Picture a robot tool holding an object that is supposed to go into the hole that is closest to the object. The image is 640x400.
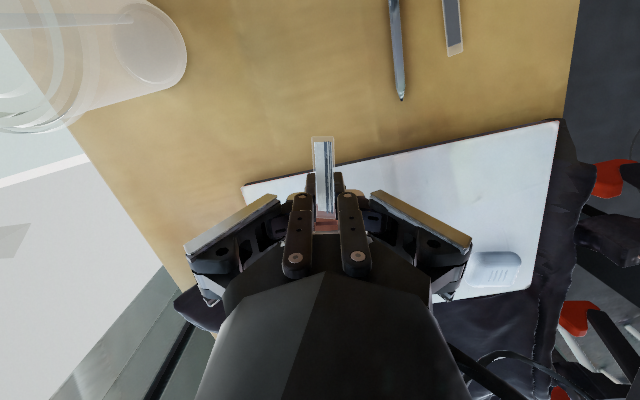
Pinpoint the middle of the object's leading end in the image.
(326, 217)
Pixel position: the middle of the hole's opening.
(326, 223)
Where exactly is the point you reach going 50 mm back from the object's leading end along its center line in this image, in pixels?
(323, 159)
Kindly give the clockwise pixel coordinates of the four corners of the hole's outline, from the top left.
(315, 221), (337, 221), (337, 224), (315, 225)
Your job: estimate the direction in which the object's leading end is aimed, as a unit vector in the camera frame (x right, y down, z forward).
[0.05, 0.90, 0.43]
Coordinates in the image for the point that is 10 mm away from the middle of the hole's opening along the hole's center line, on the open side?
(326, 212)
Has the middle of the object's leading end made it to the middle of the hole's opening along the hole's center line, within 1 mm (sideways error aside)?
no
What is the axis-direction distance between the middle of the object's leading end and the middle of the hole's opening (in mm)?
4.2 mm
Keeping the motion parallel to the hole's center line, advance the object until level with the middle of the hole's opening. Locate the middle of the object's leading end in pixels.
(326, 222)
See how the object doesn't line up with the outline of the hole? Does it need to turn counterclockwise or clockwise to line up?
counterclockwise
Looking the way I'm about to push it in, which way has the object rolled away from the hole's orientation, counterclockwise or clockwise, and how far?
Clockwise, 12°.
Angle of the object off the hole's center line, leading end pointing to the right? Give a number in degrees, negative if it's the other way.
0
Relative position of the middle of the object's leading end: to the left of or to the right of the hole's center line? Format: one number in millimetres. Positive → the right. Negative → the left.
-0.2
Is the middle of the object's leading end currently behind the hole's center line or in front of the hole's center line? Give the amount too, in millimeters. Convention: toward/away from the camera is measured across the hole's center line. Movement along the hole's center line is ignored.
behind, 2.1 mm
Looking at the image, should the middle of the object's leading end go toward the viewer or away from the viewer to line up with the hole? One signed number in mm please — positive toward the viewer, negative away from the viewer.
2.1
